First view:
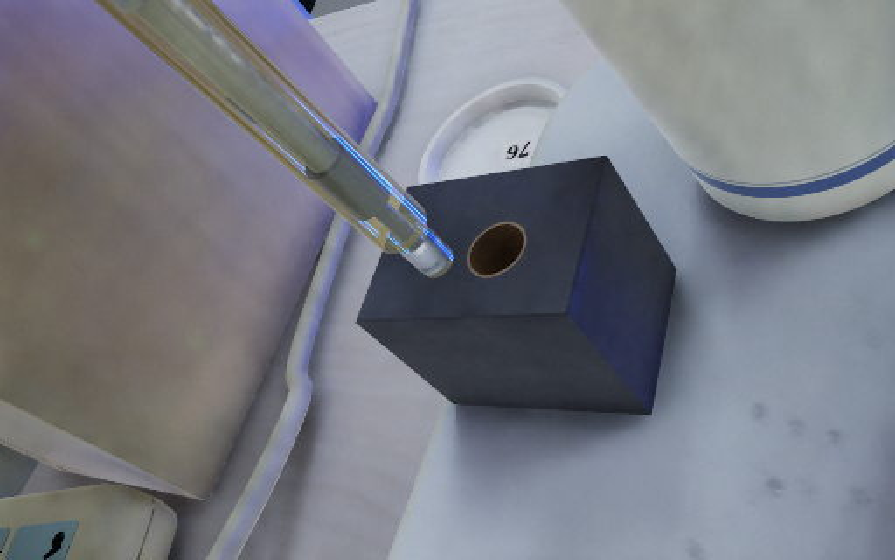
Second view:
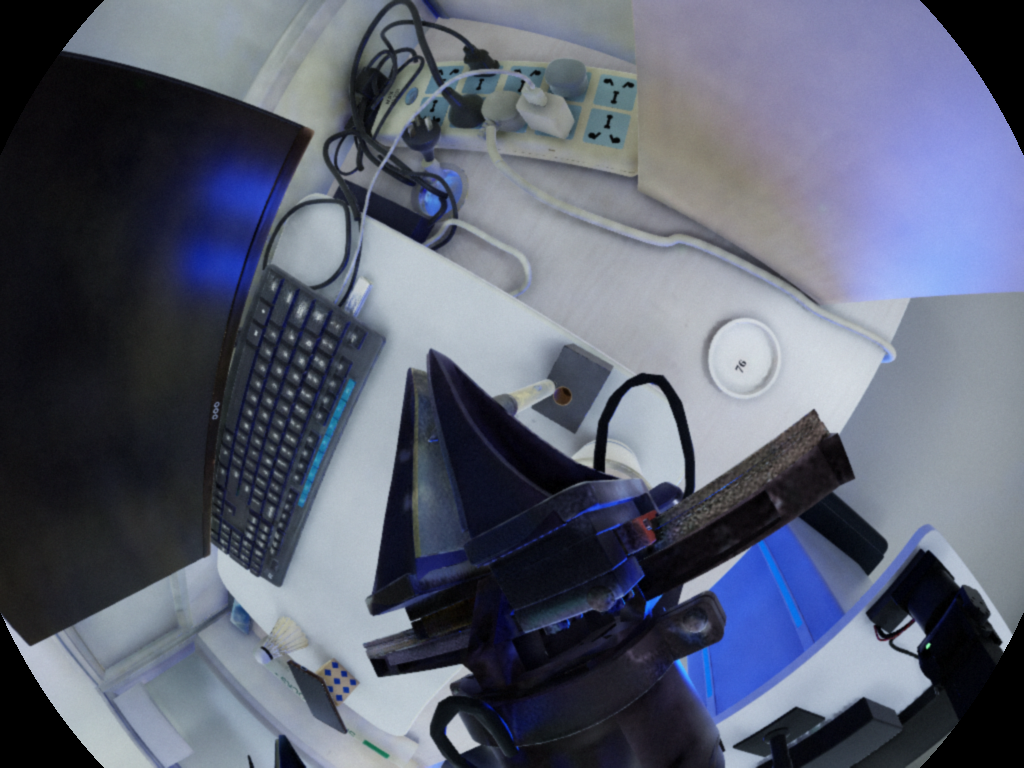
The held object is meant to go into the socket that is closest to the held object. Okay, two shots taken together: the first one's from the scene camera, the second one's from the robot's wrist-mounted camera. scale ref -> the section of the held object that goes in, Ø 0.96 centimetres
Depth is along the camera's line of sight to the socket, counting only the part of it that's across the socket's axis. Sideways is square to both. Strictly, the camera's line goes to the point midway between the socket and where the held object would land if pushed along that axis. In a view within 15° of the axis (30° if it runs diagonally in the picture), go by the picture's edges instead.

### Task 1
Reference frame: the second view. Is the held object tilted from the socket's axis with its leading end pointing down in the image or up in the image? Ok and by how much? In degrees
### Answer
Down, 2 deg
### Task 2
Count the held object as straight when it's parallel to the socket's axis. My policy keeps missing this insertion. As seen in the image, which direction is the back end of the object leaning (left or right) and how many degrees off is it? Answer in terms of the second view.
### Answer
Left, 3 degrees
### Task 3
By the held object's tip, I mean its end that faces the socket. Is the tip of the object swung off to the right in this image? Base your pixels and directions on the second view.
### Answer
Yes.
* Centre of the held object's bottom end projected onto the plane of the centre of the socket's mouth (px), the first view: (463, 288)
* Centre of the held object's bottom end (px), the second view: (552, 385)
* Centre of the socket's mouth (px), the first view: (496, 249)
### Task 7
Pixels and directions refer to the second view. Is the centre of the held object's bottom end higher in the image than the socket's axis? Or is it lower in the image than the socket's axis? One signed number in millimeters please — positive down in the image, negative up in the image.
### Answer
-7.7
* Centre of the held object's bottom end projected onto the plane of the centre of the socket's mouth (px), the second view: (554, 383)
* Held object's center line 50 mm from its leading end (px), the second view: (526, 396)
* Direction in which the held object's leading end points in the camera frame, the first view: [0.54, 0.49, 0.69]
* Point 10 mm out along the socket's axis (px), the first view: (468, 216)
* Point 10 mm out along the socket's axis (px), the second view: (559, 398)
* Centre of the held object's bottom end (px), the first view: (438, 262)
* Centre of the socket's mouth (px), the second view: (562, 396)
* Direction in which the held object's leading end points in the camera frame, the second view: [0.34, -0.11, 0.93]
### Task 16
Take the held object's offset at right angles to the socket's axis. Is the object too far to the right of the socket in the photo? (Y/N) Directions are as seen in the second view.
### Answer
N
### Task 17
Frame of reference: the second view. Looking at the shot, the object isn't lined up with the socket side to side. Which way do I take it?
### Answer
Right
